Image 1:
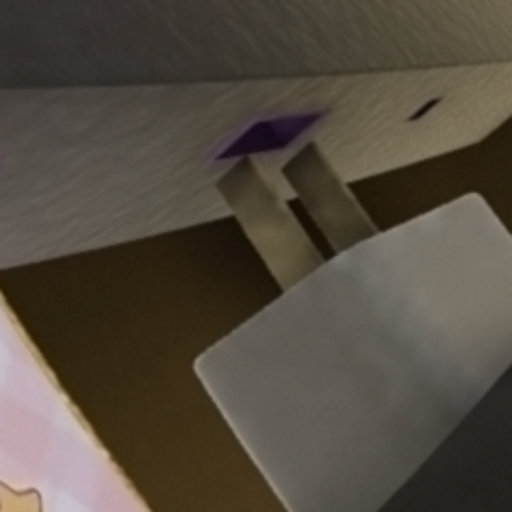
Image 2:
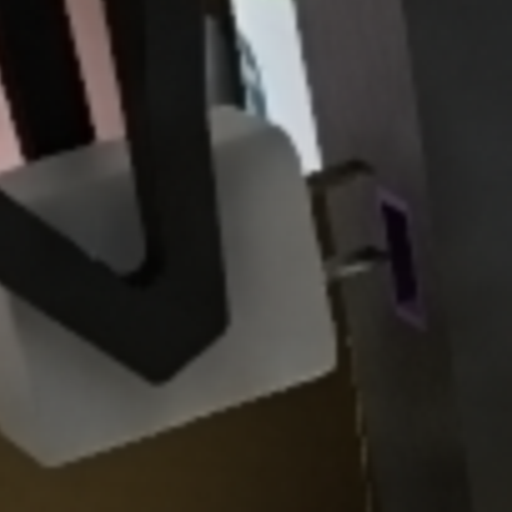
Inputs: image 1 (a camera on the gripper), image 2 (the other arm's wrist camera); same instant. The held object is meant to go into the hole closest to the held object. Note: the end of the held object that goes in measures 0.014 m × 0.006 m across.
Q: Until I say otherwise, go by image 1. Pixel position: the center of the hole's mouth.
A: [271, 136]

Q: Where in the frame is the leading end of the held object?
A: [266, 161]

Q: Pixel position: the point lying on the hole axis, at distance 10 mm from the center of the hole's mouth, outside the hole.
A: [313, 199]

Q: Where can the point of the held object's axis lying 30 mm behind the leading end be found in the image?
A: [416, 377]

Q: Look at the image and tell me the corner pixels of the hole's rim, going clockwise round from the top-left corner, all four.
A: [213, 160], [256, 121], [324, 113], [283, 148]

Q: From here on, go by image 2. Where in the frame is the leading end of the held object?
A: [374, 210]

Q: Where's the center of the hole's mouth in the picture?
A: [401, 260]

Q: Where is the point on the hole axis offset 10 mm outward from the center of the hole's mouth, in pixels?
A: [346, 279]

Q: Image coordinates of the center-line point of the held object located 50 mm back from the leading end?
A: [77, 305]

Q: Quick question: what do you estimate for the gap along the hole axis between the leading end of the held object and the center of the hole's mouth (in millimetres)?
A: 5 mm

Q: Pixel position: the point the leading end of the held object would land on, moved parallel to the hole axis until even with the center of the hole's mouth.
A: [402, 200]

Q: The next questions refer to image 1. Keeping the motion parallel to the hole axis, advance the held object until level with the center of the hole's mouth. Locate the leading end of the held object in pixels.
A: [244, 126]

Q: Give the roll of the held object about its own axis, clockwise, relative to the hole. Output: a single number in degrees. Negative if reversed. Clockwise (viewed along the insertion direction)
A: -3

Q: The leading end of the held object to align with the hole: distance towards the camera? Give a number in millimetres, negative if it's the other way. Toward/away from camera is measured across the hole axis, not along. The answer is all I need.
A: -10

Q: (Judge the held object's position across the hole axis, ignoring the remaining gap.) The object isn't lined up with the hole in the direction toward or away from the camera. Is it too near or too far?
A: Too near
